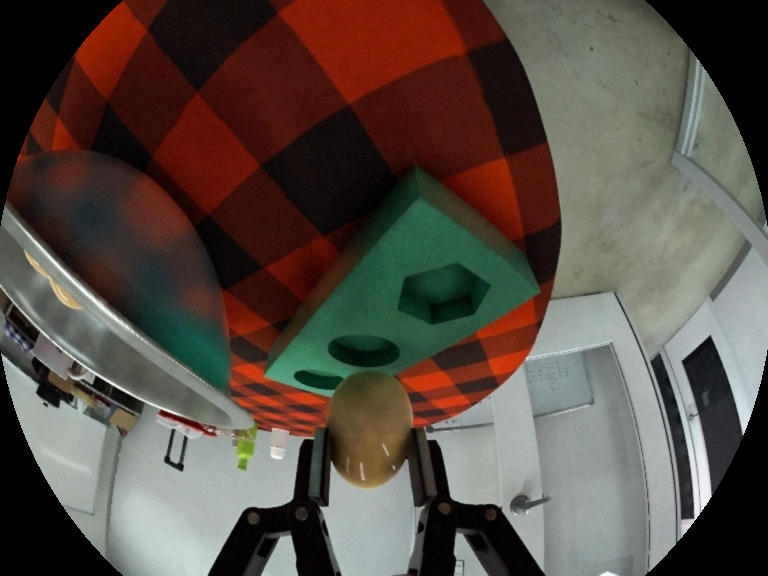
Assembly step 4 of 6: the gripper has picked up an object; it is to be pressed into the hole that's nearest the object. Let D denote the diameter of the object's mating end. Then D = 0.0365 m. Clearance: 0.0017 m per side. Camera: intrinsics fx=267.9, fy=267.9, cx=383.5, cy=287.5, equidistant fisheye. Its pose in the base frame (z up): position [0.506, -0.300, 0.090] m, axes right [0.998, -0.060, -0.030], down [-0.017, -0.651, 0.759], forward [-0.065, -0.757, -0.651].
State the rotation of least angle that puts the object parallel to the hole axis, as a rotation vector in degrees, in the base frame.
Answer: [-19, 3, 0]
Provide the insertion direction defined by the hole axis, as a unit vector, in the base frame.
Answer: [0.00, 0.00, -1.00]
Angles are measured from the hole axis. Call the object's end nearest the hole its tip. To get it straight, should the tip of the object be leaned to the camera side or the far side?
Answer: Lean it 19.2° to the far side.
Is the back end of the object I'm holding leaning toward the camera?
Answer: No.
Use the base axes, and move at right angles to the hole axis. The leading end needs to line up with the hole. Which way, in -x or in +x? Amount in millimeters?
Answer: -x, 6 mm
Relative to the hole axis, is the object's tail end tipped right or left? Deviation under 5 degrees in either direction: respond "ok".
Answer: ok
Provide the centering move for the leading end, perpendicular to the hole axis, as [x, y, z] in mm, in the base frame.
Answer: [-5.5, 0.6, 0.0]
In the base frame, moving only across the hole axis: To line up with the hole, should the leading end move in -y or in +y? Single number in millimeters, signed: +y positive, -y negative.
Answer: +1
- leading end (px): (373, 369)
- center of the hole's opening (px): (363, 352)
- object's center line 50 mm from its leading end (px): (367, 460)
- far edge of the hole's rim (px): (363, 367)
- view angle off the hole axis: 63.5 degrees
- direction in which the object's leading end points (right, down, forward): [0.06, -0.93, 0.36]
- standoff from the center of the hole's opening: 10 mm
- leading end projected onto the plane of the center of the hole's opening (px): (373, 353)
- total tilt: 19.2 degrees
